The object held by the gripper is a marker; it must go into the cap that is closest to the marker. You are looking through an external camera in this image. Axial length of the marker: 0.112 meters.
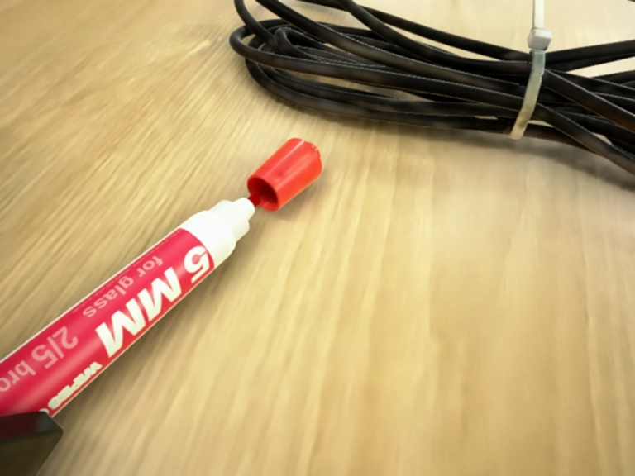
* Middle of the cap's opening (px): (262, 193)
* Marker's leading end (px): (258, 193)
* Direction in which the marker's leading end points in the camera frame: [0.57, -0.59, 0.57]
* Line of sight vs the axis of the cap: 57°
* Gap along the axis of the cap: 2.5 mm
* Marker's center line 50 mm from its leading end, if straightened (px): (140, 292)
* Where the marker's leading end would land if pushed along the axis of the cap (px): (263, 189)
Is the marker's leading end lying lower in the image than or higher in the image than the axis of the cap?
Higher
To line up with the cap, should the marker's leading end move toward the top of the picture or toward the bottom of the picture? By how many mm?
Down, 1.0 mm
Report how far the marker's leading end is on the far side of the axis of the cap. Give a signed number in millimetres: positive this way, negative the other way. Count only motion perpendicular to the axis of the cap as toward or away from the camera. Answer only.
-2.0
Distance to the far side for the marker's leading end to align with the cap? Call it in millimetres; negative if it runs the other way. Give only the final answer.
2.0
